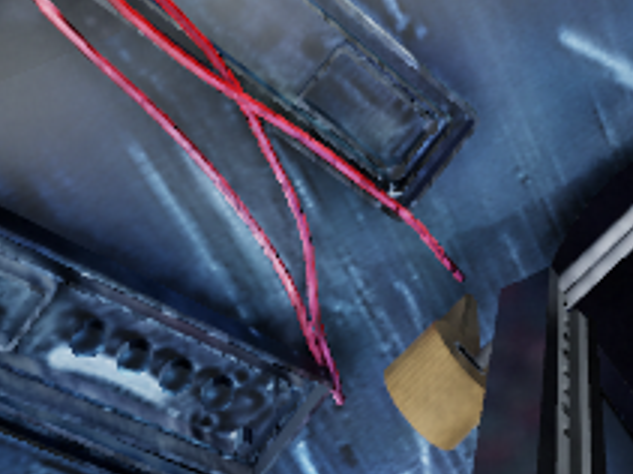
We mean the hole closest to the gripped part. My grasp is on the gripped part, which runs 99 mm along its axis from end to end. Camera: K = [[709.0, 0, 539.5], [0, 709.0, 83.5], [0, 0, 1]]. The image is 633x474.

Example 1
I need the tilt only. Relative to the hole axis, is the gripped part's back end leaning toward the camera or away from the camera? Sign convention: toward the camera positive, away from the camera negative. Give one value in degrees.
+4
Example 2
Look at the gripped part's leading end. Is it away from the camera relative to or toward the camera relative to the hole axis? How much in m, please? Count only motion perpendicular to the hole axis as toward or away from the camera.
Unclear from this view: somewhere between 0.0060 m toward and 0.0060 m away. A closer look or another angle would help.
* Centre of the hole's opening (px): (469, 358)
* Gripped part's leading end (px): (483, 367)
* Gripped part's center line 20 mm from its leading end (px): (552, 302)
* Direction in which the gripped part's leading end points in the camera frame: [-0.73, 0.69, -0.02]
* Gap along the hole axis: 0.0014 m
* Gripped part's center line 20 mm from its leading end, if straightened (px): (552, 300)
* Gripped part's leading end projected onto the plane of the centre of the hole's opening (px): (479, 372)
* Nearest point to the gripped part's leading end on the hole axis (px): (474, 353)
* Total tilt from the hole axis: 5°
